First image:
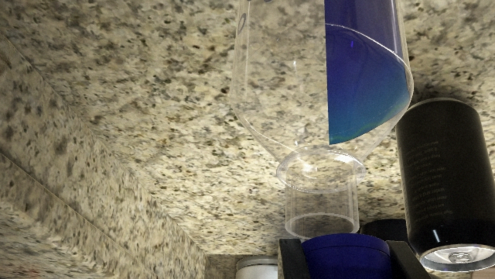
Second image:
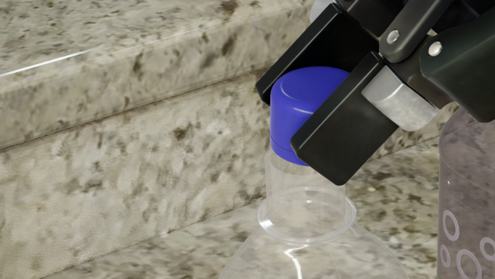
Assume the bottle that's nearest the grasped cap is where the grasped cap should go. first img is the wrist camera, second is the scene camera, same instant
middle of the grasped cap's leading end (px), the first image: x=341, y=249
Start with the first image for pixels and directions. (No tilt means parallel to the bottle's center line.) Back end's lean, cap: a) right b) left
a
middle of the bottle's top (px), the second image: x=304, y=157
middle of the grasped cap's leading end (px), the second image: x=318, y=141
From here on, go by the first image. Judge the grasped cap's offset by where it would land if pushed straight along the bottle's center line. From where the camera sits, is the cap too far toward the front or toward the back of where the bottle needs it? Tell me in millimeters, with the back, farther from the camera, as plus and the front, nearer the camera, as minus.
-1.8 mm
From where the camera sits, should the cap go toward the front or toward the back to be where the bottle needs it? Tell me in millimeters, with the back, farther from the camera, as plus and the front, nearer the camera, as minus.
+1.8 mm
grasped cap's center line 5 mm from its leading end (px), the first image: x=343, y=264
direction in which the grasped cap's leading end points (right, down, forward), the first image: [0.03, -0.85, 0.53]
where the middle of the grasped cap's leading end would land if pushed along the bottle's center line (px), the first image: x=340, y=225
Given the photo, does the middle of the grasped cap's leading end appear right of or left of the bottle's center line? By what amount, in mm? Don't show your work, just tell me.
right, 6.4 mm
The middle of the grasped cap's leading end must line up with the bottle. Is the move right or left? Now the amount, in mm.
left, 6.4 mm
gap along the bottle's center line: 8.5 mm
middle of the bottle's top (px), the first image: x=321, y=227
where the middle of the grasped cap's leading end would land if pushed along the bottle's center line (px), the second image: x=319, y=165
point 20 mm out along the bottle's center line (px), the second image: x=302, y=101
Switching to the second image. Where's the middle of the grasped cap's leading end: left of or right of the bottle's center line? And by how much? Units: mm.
right, 4.5 mm
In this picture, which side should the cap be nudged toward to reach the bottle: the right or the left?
It should be nudged toward the left.
